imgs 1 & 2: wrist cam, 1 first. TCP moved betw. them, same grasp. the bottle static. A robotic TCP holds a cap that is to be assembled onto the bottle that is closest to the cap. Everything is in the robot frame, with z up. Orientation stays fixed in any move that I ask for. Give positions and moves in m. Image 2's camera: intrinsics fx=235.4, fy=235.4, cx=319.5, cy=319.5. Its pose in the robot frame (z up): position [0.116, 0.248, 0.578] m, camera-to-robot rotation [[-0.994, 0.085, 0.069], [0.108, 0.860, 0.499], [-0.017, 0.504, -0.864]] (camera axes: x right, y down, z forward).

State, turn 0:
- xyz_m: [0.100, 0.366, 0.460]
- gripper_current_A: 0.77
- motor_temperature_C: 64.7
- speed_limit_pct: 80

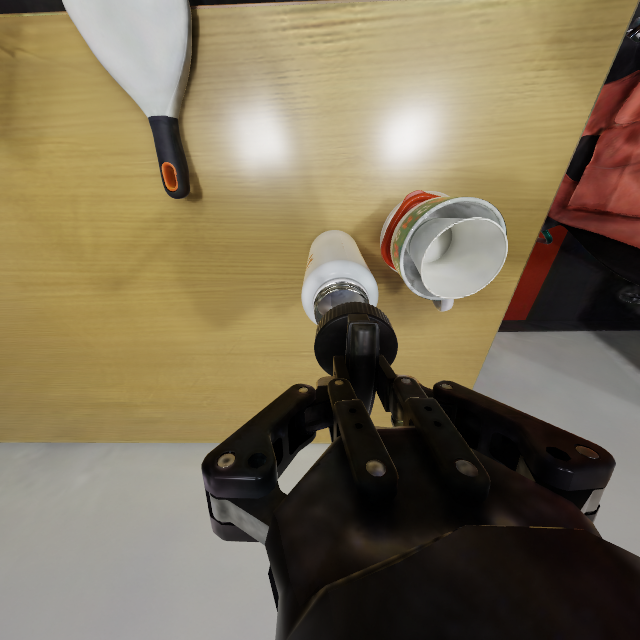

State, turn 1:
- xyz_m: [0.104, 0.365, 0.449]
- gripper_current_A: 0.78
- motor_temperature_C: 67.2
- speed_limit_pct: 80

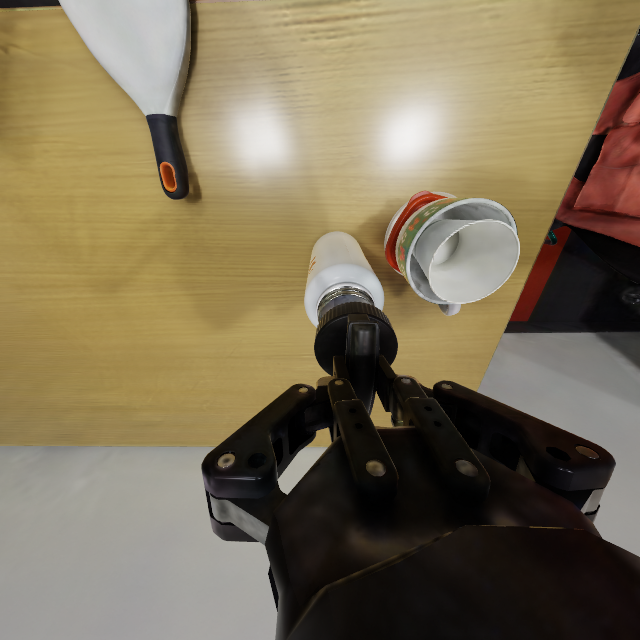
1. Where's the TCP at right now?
[0.104, 0.365, 0.449]
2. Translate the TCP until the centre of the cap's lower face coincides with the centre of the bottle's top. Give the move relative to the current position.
[0.003, 0.000, -0.029]
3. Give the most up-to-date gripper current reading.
0.78 A
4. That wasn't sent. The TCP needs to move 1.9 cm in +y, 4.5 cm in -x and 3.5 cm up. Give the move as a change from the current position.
[-0.045, 0.019, 0.035]
